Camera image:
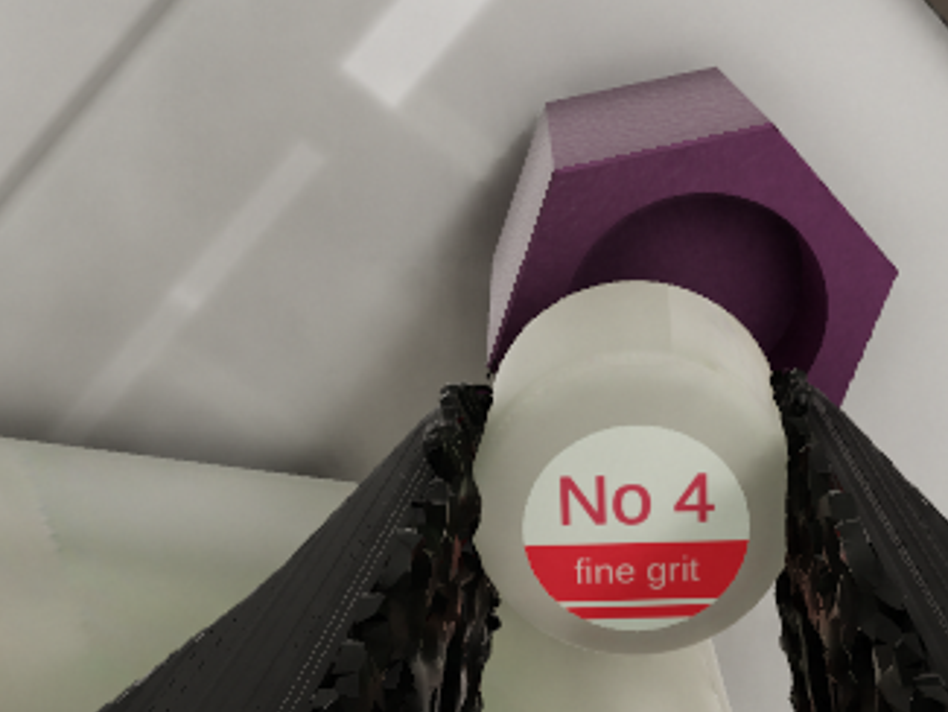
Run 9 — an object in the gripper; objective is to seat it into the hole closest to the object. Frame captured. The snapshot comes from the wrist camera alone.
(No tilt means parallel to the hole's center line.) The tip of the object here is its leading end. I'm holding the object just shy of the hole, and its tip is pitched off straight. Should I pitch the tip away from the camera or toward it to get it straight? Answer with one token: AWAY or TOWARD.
TOWARD
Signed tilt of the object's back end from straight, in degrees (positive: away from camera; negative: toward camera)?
-6°
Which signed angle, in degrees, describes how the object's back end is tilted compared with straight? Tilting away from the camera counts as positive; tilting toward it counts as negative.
-6°
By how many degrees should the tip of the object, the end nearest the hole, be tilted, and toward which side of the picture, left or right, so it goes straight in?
6° to the left
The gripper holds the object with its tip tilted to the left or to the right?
The tip is tilted to the right.
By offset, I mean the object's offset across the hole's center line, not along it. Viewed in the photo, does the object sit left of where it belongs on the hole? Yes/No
Yes
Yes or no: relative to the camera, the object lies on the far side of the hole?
Yes
